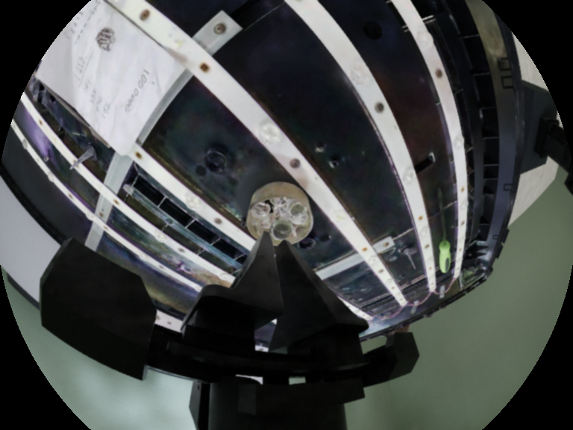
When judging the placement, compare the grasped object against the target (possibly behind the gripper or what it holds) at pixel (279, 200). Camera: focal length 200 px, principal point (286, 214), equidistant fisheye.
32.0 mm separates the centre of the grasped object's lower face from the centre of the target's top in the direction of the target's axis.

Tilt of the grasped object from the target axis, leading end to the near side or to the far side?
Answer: far side

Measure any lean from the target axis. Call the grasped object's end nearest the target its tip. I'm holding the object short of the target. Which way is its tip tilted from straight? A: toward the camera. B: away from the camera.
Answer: B

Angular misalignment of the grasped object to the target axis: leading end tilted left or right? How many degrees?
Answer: 8° left

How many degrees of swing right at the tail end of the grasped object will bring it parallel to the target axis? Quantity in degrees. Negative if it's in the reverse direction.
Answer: -8
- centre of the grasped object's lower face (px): (280, 229)
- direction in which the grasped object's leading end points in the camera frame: [-0.17, -0.48, 0.86]
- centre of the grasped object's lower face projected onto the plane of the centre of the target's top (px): (280, 200)
